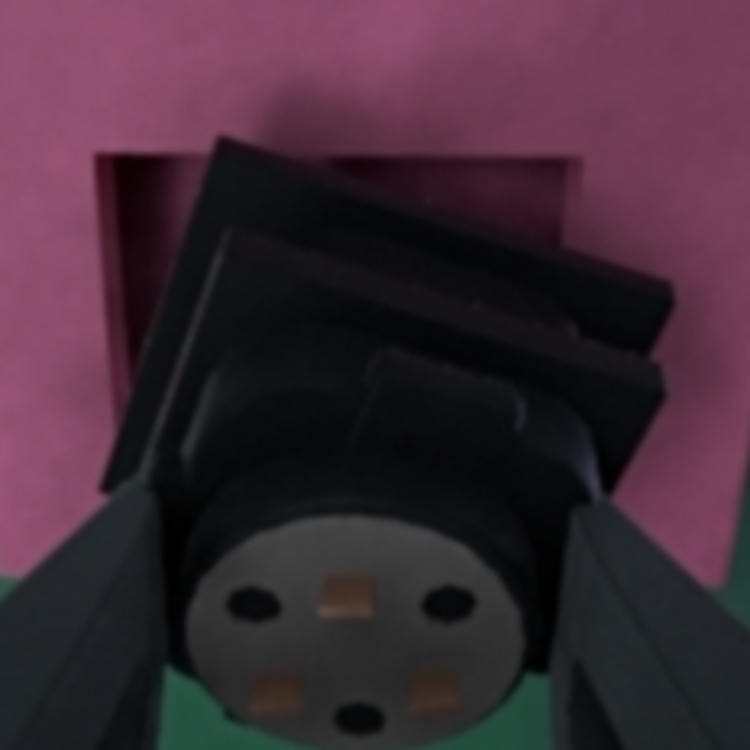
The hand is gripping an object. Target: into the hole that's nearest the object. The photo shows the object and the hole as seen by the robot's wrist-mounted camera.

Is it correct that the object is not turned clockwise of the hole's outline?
No

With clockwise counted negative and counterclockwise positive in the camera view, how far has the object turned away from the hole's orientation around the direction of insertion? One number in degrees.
-19°

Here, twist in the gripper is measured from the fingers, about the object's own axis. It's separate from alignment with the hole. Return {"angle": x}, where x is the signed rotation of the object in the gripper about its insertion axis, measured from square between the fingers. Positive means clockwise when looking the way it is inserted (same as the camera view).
{"angle": 18}

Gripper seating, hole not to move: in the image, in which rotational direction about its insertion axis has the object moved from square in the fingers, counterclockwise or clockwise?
Clockwise

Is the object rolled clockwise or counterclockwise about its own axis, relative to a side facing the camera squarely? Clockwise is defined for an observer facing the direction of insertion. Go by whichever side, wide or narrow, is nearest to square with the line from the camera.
clockwise
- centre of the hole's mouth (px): (336, 349)
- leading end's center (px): (375, 384)
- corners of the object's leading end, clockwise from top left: (217, 130), (675, 280), (506, 592), (102, 470)
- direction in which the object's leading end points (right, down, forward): [0.10, -0.39, 0.91]
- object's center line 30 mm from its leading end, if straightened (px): (373, 595)
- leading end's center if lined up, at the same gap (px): (335, 384)
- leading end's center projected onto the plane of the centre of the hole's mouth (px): (375, 348)
